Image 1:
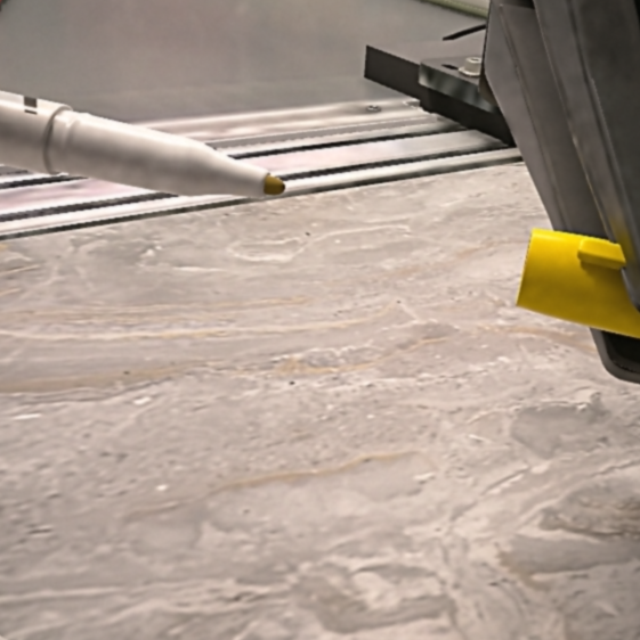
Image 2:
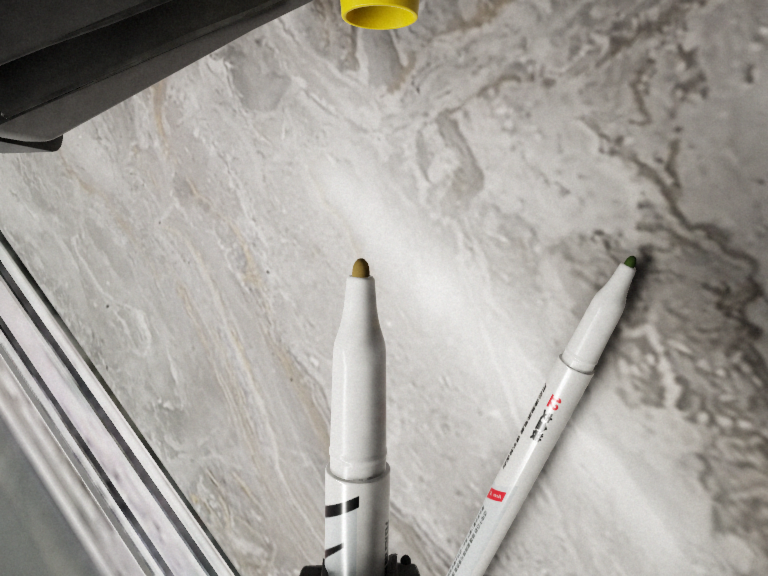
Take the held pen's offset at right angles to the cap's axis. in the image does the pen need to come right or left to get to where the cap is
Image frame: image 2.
right
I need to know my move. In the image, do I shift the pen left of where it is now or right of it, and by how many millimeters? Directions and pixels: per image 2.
Right of it, 2 mm
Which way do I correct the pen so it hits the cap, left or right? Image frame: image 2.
right
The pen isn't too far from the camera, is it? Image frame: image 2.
No, it isn't.
